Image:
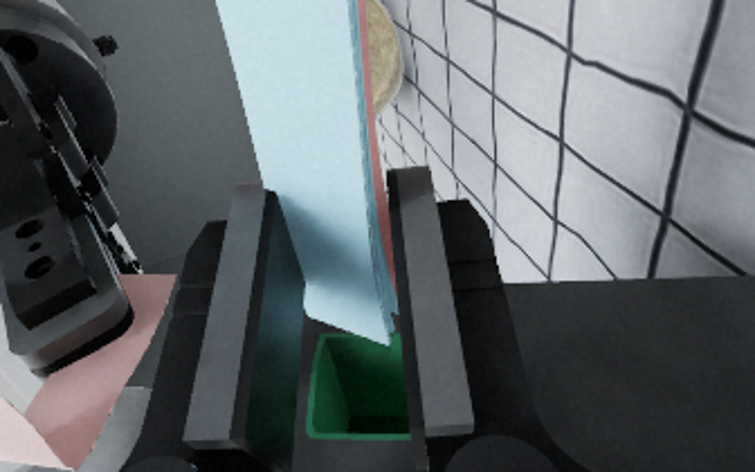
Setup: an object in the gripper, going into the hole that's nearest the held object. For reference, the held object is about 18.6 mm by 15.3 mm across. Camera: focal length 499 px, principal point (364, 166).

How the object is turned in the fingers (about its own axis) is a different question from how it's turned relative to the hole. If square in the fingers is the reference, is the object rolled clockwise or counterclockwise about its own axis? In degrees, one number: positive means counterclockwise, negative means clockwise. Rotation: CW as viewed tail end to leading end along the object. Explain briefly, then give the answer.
Across its leading end, its midline runs from (321, 282) to (403, 309)
Square in the fingers, that would run from (317, 298) to (405, 292)
So it's rolled about 25° clockwise
Answer: -25
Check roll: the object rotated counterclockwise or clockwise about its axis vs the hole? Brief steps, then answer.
Across its leading end, its midline runs from (321, 282) to (403, 309)
Matched to the hole, that would run from (317, 295) to (406, 295)
So it's rolled about 20° clockwise
Answer: clockwise
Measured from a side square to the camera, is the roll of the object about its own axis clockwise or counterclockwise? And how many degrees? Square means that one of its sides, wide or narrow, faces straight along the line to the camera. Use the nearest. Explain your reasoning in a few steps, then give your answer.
Across its leading end, its midline runs from (321, 282) to (403, 309)
Square to the camera, that would run from (317, 306) to (404, 284)
So it's rolled about 35° clockwise
Answer: clockwise, 35 degrees
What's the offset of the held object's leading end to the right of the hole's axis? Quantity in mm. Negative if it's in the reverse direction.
2.0
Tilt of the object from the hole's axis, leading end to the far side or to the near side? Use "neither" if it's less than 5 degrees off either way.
far side
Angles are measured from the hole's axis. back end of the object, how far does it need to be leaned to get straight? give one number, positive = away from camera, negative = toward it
+9°
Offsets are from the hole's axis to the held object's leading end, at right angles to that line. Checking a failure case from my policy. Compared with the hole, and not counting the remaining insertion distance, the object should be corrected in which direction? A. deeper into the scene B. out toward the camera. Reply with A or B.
B
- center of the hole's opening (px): (371, 381)
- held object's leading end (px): (361, 295)
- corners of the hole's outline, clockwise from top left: (321, 338), (427, 336), (431, 434), (307, 433)
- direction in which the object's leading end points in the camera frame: [0.11, 0.67, 0.73]
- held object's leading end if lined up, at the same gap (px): (358, 327)
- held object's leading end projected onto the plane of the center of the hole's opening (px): (373, 350)
